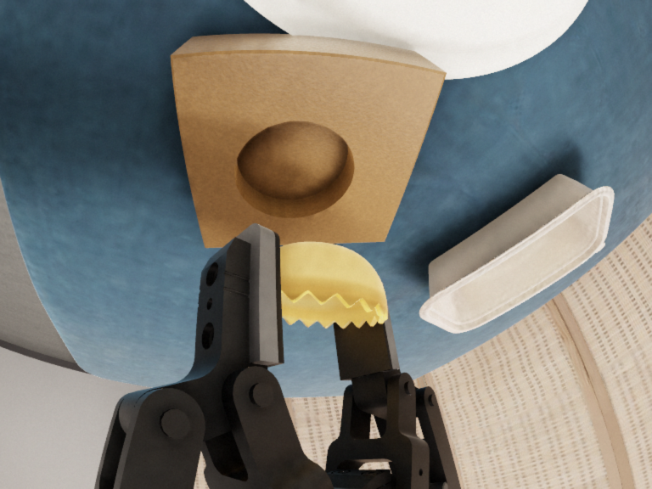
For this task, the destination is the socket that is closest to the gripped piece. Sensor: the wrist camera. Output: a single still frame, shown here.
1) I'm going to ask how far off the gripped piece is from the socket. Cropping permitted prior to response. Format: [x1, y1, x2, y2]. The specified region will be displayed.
[150, 90, 470, 410]
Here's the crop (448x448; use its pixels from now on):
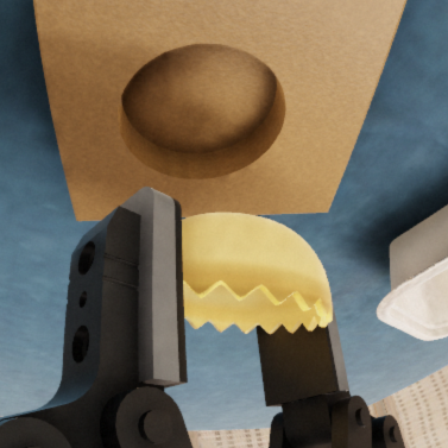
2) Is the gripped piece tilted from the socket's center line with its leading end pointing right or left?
Right
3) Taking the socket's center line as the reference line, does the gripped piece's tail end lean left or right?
Left
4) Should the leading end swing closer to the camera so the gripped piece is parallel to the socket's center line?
No
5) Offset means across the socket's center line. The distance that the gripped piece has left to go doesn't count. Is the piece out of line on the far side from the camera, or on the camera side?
On the far side from the camera, 6.8 mm.
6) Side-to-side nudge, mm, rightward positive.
-3.8 mm
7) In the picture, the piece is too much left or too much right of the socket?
Too much right
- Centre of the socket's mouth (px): (202, 119)
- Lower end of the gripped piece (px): (235, 231)
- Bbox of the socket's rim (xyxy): [117, 44, 285, 179]
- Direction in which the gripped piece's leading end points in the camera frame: [0.07, -0.91, 0.40]
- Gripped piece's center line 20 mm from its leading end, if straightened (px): (248, 304)
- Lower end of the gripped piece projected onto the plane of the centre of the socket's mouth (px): (218, 134)
